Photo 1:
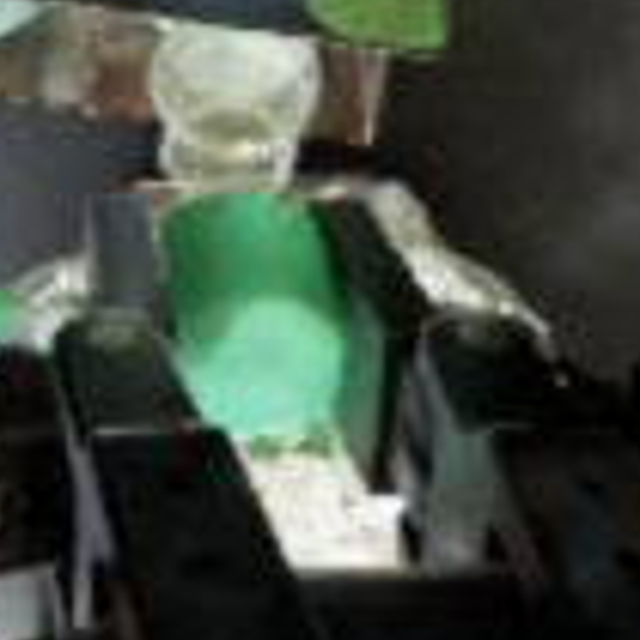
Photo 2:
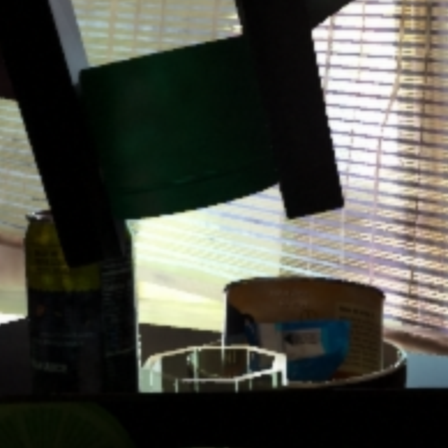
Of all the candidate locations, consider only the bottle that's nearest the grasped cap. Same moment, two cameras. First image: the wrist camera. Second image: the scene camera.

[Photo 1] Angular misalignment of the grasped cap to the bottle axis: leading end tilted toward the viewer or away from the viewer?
Away
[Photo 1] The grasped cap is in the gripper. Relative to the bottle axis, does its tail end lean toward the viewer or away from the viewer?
Toward
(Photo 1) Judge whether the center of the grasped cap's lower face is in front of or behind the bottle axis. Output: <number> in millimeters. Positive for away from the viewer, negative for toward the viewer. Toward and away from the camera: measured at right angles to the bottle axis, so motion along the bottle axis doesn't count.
+1
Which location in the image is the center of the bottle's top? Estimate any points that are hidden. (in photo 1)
(227, 155)
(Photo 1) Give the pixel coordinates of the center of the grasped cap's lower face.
(231, 263)
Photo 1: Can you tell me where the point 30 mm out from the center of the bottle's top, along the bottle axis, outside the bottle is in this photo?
(213, 294)
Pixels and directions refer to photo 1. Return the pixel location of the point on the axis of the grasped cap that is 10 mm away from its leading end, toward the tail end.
(240, 313)
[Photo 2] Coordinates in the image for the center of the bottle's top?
(214, 362)
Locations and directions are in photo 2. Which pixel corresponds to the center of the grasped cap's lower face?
(193, 197)
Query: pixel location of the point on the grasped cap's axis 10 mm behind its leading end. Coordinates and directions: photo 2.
(177, 124)
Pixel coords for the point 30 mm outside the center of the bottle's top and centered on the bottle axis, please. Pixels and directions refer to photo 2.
(204, 140)
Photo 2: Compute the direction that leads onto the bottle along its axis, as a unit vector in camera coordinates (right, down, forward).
[0.04, 1.00, 0.08]
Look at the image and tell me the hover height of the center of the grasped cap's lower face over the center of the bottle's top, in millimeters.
22 mm
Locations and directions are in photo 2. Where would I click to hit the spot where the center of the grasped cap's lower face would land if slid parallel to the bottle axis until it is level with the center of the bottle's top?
(200, 361)
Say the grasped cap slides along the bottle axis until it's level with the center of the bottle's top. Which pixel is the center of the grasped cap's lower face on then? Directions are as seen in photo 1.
(239, 163)
